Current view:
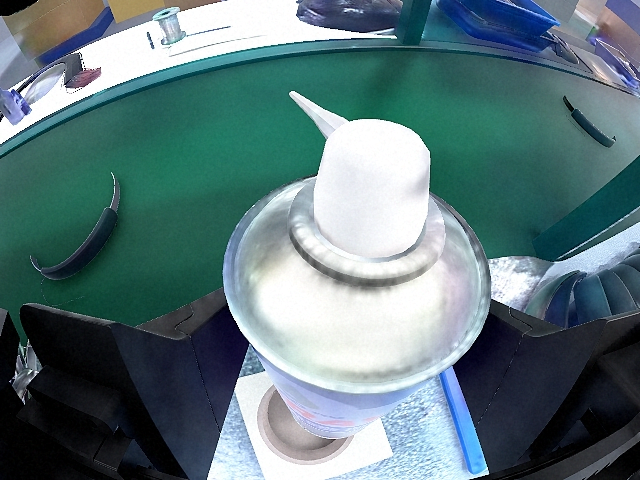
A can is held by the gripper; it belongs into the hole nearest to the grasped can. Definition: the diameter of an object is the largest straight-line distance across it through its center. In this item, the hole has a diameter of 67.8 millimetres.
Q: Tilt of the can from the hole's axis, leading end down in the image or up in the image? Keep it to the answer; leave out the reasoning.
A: Down
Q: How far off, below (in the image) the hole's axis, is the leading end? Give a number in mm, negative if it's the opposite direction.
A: -23
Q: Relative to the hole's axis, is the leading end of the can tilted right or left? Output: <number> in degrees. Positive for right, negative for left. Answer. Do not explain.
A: +2
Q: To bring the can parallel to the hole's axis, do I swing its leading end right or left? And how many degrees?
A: 2 degrees left
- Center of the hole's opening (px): (307, 420)
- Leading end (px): (334, 393)
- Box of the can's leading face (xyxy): [287, 351, 380, 438]
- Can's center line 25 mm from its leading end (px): (335, 386)
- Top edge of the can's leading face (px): (333, 351)
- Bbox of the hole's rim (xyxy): [262, 377, 352, 460]
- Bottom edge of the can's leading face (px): (334, 438)
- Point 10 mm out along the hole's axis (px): (307, 423)
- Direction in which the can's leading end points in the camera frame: [0.00, 0.66, 0.75]
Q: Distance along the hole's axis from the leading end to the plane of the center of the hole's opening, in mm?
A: Can't tell exactly from nearly end-on: roughly 0 to 19 mm. A side view would settle it.
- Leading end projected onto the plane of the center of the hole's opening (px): (332, 392)
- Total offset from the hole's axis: 30 mm
